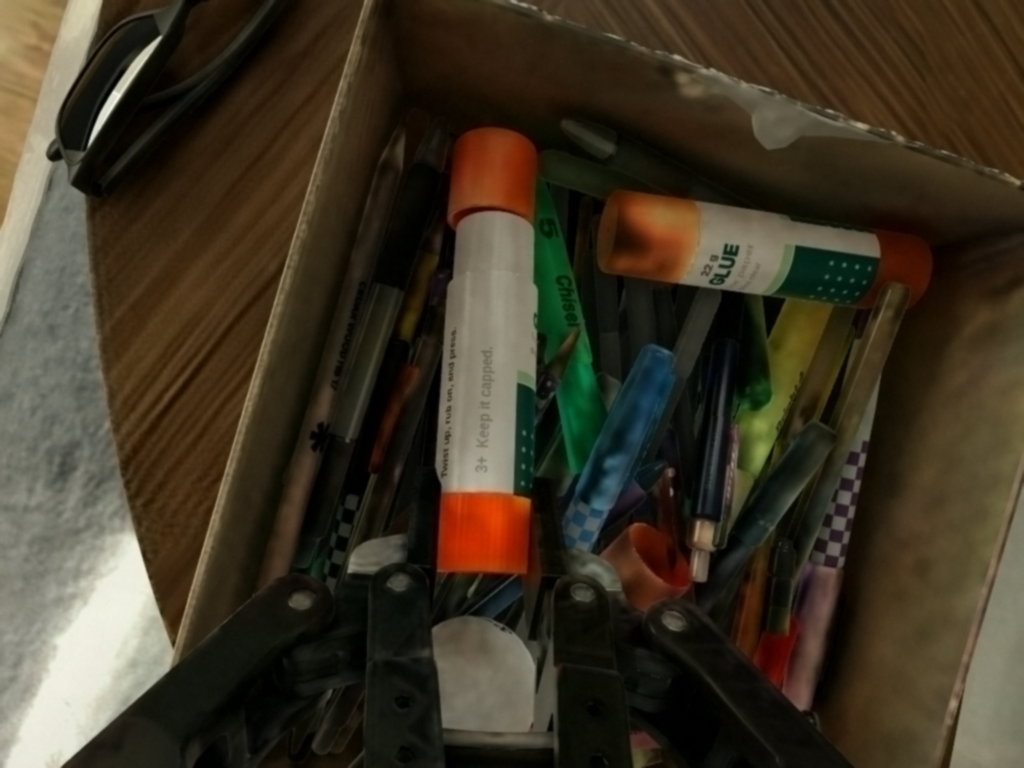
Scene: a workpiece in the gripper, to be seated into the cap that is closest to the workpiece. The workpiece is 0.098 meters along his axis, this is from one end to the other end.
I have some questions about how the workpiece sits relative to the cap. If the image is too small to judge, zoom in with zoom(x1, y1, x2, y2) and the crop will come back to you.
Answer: zoom(290, 130, 670, 510)
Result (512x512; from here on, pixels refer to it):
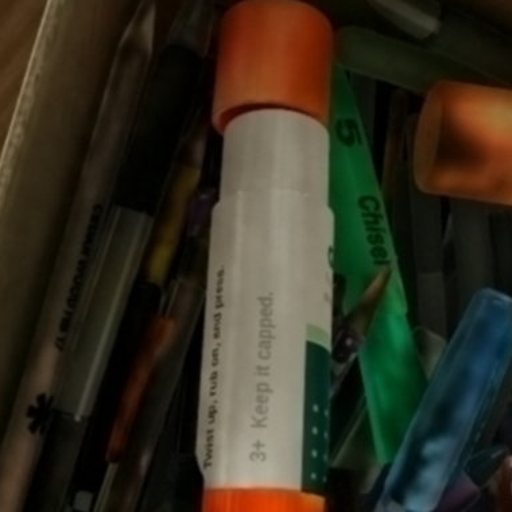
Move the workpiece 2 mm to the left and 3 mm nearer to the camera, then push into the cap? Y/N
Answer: No. That move goes the wrong way. Swing the workpiece's tail end 6.6 deg further from the camera, pivoting on its leading end. Shift the workpiece 2 mm to the left and 3 mm further from the camera. Then slide it straight in.
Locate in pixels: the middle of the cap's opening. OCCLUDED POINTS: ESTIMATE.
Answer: x=269, y=127
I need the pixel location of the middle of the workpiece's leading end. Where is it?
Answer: x=276, y=137
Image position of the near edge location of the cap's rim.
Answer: x=271, y=103
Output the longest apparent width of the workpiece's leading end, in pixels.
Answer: 105 px
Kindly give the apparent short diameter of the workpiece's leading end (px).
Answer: 54 px
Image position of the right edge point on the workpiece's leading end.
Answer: x=328, y=141
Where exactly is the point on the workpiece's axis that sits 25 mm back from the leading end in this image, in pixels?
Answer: x=272, y=241
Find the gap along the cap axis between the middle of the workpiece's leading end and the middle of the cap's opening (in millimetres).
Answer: 4 mm
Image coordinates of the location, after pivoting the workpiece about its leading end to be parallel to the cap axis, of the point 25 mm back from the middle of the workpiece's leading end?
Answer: x=268, y=245
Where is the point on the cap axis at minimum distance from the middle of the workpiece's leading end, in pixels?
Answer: x=268, y=141
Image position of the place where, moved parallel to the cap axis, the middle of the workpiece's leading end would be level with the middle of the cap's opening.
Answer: x=277, y=123
